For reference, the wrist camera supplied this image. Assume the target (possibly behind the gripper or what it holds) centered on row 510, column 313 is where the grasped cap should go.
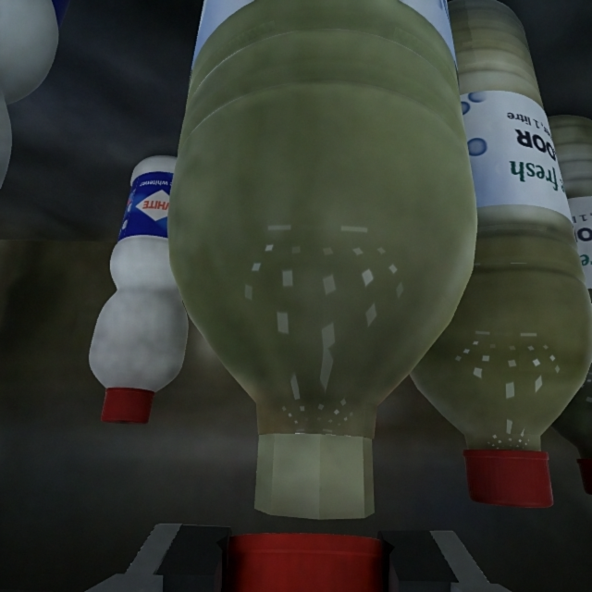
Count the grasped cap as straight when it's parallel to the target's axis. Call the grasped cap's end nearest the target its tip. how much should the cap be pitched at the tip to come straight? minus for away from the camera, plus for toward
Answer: +13°

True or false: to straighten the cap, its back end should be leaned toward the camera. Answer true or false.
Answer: false

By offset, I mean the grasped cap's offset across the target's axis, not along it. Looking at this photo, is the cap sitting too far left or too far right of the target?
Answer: It's sitting too far left.

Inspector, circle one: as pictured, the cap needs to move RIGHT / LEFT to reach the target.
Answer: Right

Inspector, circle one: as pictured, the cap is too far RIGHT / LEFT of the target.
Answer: Left
